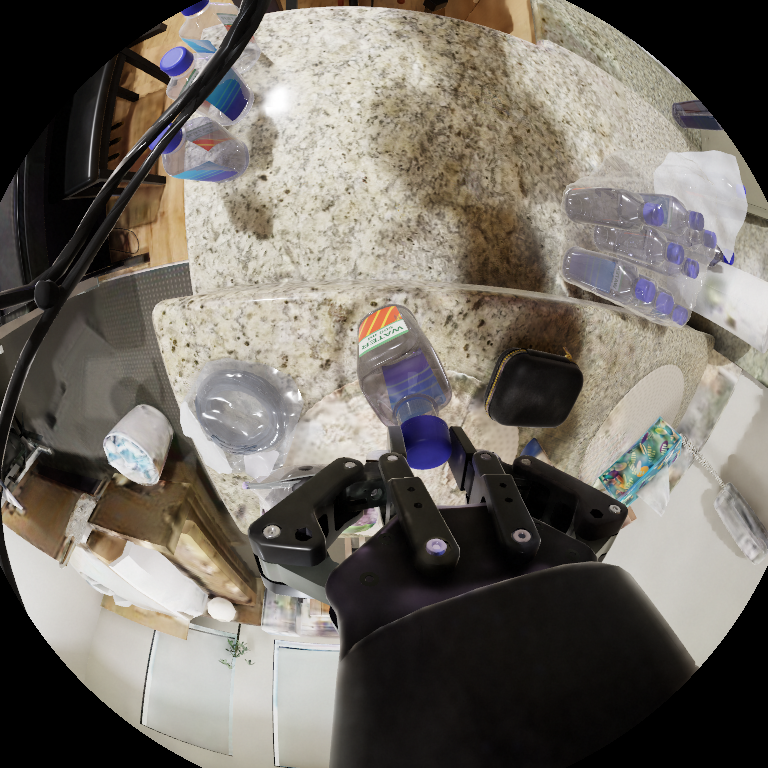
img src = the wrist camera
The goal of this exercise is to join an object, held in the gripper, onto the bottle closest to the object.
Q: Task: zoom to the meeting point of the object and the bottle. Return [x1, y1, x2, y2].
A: [370, 390, 470, 490]
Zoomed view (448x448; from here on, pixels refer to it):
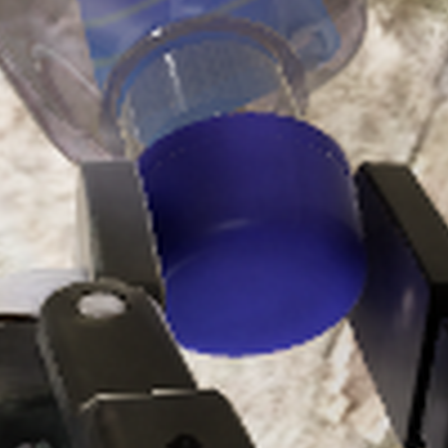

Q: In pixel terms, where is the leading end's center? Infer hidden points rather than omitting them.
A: (237, 190)

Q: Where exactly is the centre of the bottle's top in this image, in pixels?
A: (224, 171)

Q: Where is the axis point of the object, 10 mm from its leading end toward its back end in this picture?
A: (244, 249)

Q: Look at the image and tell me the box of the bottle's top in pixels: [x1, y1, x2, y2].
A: [134, 97, 313, 238]

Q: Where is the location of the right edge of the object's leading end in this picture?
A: (350, 165)

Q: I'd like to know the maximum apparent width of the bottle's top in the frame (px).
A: 183

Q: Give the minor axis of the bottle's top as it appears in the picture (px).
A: 135

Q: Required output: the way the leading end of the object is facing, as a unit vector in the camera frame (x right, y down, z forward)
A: [-0.01, -0.63, 0.77]

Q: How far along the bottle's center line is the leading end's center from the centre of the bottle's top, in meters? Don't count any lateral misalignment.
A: 0.0077 m

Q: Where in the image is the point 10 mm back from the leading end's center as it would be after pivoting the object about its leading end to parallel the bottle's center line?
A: (253, 241)

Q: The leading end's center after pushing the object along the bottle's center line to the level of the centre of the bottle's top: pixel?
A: (225, 154)

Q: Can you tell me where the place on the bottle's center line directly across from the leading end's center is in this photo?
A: (236, 207)

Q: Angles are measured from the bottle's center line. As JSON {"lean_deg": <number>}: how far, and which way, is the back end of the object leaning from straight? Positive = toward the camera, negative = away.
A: {"lean_deg": -6}

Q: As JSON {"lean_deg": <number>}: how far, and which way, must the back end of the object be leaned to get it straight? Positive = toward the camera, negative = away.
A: {"lean_deg": 6}

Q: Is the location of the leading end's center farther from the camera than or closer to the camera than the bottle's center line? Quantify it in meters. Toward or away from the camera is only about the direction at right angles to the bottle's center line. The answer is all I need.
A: 0.0028 m closer

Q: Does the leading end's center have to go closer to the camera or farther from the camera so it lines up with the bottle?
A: farther

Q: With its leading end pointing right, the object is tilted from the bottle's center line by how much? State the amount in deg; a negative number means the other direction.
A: 8

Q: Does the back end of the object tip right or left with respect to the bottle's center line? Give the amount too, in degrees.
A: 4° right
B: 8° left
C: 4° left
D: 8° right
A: B

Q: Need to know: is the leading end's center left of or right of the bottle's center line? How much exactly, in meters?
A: 0.0008 m right

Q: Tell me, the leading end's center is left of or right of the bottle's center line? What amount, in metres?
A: 0.0008 m right
